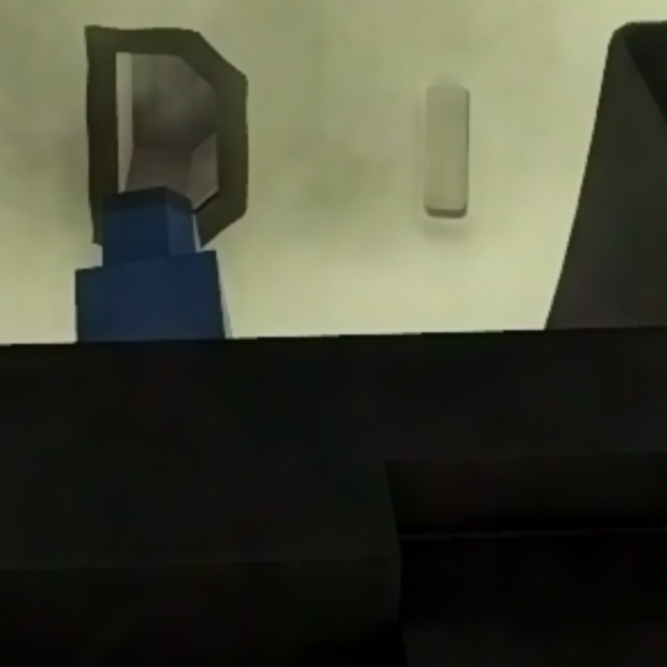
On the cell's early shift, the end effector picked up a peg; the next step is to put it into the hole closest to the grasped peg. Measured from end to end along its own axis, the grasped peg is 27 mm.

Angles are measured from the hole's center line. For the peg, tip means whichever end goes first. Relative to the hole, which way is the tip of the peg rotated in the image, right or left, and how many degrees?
Left, 10 degrees
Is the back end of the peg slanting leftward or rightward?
It slants rightward.
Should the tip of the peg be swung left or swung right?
It should be swung right.
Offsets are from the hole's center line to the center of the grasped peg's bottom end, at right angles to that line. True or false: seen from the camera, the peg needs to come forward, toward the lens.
True
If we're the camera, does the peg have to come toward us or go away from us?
toward us
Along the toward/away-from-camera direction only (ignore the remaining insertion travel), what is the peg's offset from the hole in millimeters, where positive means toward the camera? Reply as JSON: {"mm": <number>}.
{"mm": -5.6}
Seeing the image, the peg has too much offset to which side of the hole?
The right
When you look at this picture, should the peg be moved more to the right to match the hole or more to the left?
left
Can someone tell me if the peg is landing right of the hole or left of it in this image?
It's landing right of it.
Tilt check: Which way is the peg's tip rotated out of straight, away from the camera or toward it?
The tip is rotated 6° toward the camera.
